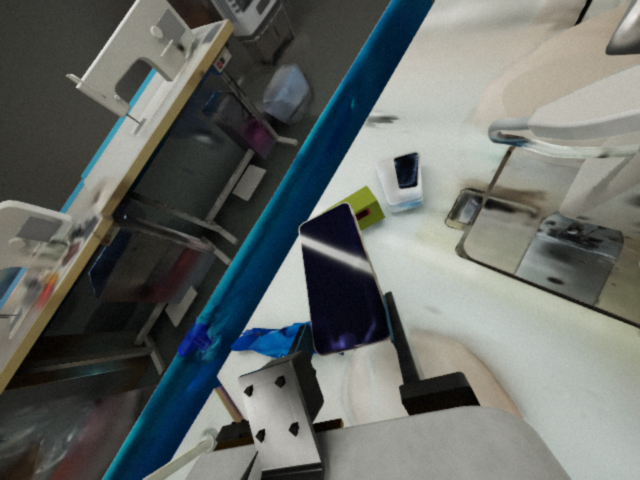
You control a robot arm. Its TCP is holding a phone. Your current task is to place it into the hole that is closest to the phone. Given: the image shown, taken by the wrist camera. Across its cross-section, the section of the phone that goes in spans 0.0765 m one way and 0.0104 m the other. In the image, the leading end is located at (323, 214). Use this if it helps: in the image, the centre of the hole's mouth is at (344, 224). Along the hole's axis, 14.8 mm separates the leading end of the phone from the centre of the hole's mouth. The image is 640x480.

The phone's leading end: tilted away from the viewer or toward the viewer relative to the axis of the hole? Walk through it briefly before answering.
If it were straight, the phone would be seen about 38° from end-on
It's seen about 48° from end-on
Its back end leans 48 - 38 = 10° away from the viewer, so its leading end points toward the viewer
=> toward

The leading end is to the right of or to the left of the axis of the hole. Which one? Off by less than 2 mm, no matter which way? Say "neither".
left

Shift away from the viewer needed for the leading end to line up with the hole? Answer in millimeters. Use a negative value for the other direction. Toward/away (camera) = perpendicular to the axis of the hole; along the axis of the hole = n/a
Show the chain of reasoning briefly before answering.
Leading end at (323, 214), hole at (344, 224)
Gap along the axis ≈ 14.8 mm
Pushed straight in, it lands at (321, 208)
Its miss has a component of 23.7 px toward the viewer
Scale that way ≈ 0.54 px/mm
Offset = 23.7 / 0.54 = 43.9 mm
=> 43.9
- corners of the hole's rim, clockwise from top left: (320, 235), (366, 209), (368, 214), (324, 239)
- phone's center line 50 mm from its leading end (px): (330, 246)
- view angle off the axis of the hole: 43°
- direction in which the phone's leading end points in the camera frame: [-0.16, -0.81, 0.57]
